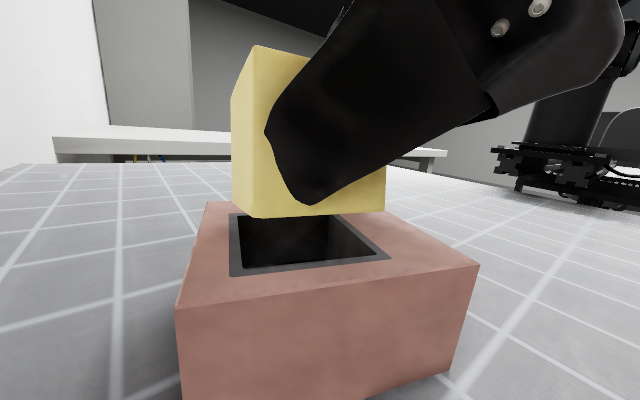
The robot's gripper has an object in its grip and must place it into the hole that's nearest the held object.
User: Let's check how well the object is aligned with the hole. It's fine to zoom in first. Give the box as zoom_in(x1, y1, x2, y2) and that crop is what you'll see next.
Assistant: zoom_in(150, 80, 470, 400)
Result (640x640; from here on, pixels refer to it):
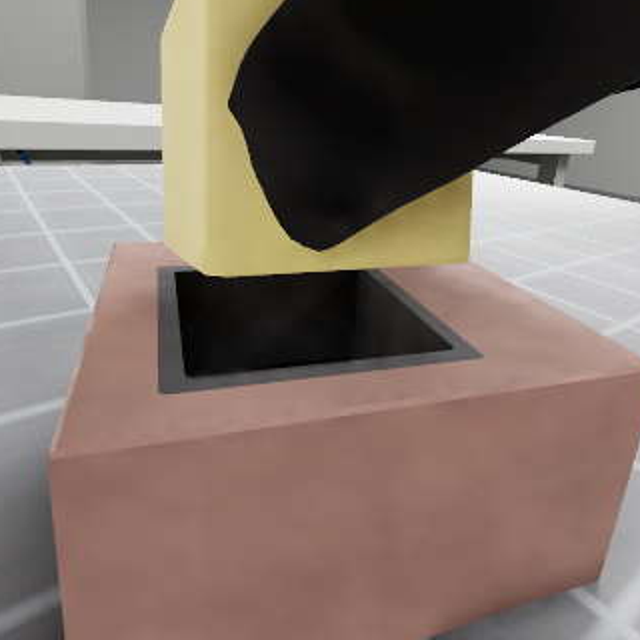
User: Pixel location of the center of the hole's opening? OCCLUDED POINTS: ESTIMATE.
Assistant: (296, 305)
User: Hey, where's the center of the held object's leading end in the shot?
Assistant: (300, 254)
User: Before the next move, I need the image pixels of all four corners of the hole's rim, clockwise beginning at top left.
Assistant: (174, 271), (360, 264), (455, 349), (181, 379)
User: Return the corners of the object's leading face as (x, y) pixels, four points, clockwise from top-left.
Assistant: (163, 246), (351, 241), (471, 263), (202, 279)
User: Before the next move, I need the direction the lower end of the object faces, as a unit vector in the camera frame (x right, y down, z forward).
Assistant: [-0.01, 1.00, 0.09]
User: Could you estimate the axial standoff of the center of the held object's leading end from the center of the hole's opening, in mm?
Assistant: 8.9 mm
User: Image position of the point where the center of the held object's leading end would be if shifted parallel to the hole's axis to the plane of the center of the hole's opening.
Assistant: (297, 309)
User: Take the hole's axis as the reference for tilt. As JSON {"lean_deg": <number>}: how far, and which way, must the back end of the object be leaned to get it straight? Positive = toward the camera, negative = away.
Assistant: {"lean_deg": 11}
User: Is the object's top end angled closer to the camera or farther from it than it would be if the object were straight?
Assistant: It's angled farther from the camera.
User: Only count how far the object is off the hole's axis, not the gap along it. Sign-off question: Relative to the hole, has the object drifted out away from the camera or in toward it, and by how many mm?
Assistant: In toward the camera, 1.6 mm
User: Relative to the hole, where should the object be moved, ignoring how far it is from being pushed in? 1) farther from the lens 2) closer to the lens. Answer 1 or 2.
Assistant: 1
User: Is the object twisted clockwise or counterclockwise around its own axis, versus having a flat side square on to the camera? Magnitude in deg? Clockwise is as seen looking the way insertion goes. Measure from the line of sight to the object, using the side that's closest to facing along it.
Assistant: counterclockwise, 21 degrees
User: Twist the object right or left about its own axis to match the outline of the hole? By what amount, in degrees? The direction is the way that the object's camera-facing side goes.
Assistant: left, 6 degrees
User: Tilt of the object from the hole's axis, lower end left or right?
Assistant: right
